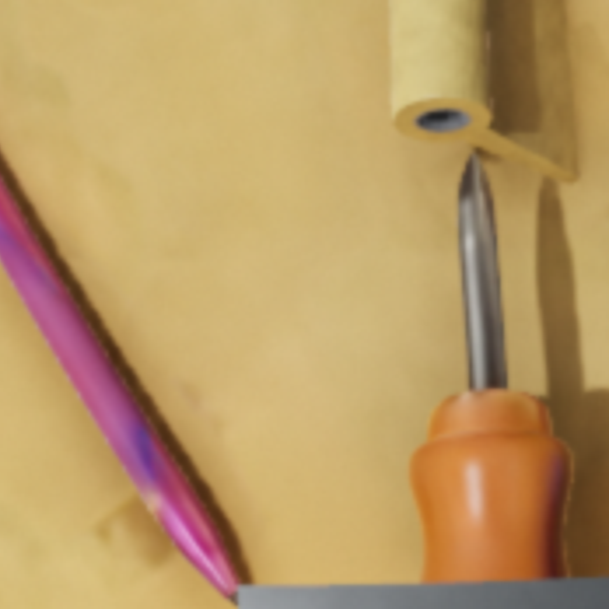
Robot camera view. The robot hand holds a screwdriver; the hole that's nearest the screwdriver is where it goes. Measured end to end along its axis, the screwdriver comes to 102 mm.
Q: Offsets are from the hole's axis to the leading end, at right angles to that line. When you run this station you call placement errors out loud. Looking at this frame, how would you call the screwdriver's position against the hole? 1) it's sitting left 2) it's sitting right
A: 2
